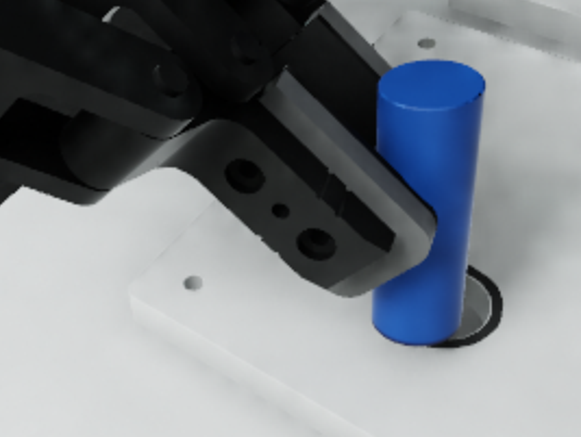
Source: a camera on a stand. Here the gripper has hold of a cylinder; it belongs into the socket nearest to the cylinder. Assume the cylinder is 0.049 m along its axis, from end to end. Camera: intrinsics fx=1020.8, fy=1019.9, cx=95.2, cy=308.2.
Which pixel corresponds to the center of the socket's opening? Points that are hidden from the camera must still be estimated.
(443, 303)
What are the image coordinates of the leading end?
(415, 319)
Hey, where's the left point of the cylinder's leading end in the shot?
(371, 315)
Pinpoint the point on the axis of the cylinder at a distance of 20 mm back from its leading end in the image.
(421, 233)
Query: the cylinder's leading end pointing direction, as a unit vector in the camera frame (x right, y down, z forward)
[0.15, 0.76, 0.64]
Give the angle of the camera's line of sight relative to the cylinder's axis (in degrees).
49
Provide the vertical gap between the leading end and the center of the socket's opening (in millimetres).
3.4
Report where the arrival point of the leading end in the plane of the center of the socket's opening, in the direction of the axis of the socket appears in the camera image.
(414, 330)
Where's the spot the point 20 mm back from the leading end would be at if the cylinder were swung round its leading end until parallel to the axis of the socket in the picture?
(423, 247)
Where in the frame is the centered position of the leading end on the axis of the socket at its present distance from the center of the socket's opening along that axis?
(445, 292)
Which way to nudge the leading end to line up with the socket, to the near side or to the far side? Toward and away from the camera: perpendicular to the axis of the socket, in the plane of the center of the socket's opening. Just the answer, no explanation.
far side
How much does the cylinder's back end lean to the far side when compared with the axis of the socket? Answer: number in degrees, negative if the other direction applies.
10
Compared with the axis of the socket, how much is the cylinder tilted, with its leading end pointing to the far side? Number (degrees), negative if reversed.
-10
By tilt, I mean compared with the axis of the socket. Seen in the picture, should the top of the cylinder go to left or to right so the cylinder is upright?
right
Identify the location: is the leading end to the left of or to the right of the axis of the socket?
left
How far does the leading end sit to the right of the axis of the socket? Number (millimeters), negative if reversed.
-4.6
